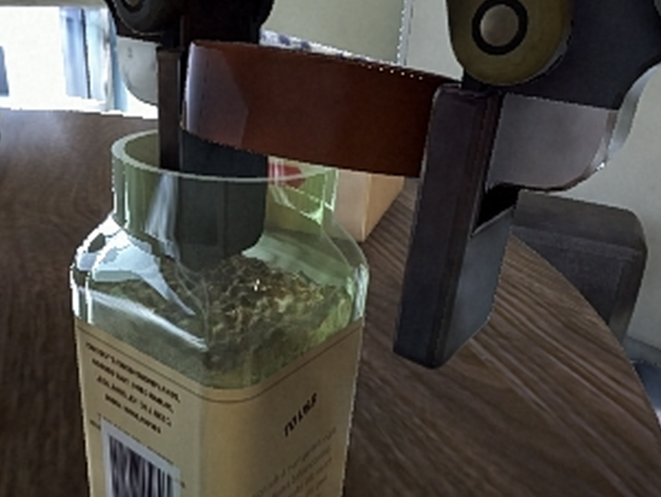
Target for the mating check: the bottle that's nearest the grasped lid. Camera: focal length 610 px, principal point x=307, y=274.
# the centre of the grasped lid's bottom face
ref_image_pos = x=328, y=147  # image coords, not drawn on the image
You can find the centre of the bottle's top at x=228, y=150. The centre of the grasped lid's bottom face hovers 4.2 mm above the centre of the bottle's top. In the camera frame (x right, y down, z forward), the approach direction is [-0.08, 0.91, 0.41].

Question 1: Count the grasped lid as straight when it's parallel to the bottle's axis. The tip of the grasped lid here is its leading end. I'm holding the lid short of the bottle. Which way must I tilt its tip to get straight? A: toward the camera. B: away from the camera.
B
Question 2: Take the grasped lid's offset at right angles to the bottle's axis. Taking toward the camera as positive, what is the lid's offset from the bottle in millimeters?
11.6 mm
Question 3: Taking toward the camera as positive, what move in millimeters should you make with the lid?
-11.6 mm
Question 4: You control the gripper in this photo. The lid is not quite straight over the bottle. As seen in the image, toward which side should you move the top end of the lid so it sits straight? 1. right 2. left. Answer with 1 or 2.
2
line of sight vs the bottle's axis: 76.8 degrees
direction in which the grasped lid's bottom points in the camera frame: [-0.15, 0.94, 0.30]
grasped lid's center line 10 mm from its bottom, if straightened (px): x=334, y=79
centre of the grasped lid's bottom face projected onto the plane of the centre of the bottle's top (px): x=325, y=173
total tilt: 7.7 degrees
